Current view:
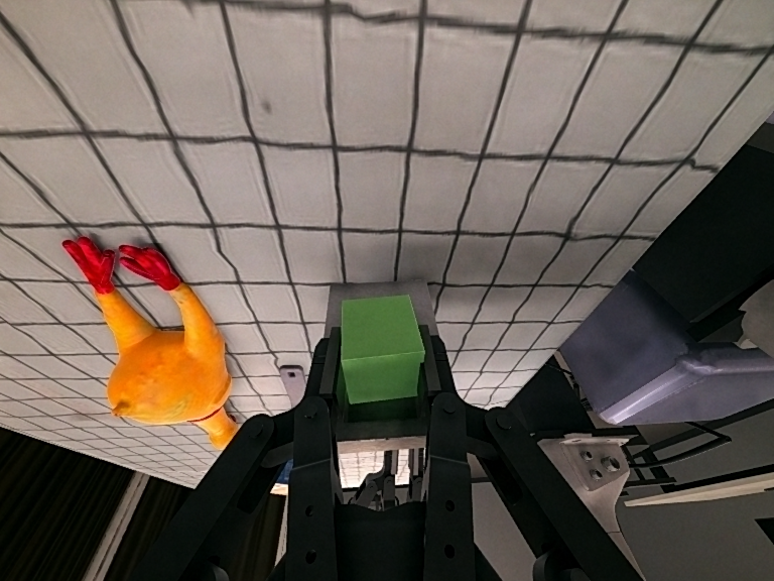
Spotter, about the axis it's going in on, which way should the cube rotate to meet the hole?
Clockwise
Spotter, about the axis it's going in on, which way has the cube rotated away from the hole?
Counterclockwise
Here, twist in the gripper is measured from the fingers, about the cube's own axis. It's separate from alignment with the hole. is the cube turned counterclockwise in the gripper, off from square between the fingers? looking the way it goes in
yes
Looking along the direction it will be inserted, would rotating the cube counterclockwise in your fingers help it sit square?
No
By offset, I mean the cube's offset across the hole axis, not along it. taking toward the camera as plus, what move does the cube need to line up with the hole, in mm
+4 mm
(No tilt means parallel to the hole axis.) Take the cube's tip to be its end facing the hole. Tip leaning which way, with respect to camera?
Toward the camera.
